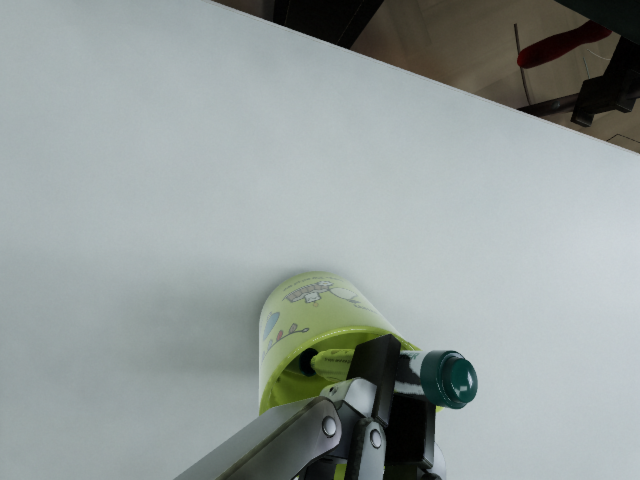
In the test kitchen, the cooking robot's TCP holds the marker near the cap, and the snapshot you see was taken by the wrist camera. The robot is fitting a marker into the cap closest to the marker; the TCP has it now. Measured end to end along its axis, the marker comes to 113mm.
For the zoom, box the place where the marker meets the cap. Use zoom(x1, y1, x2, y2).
zoom(260, 310, 360, 410)
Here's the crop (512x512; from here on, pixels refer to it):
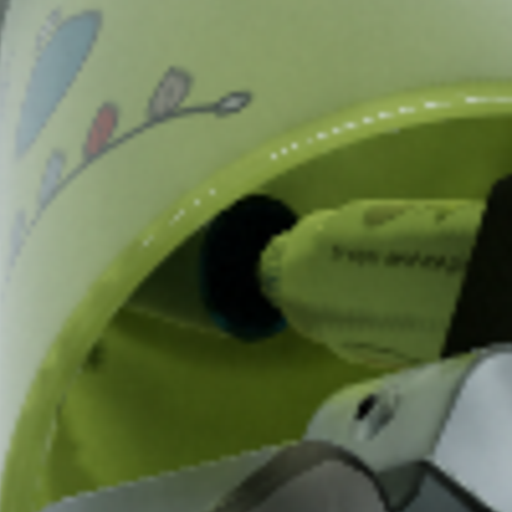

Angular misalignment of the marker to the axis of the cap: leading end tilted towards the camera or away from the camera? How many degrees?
Away, 5°

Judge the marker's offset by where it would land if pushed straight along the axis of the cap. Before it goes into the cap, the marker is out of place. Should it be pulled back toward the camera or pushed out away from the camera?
Pushed out

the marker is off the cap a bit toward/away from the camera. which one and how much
toward, 3 mm

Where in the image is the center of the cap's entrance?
(256, 267)

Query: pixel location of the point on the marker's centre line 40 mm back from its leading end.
(444, 289)

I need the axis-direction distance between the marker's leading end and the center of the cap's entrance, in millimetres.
6 mm

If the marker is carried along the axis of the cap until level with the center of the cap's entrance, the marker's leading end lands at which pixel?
(238, 265)

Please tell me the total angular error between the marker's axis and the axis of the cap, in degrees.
5°
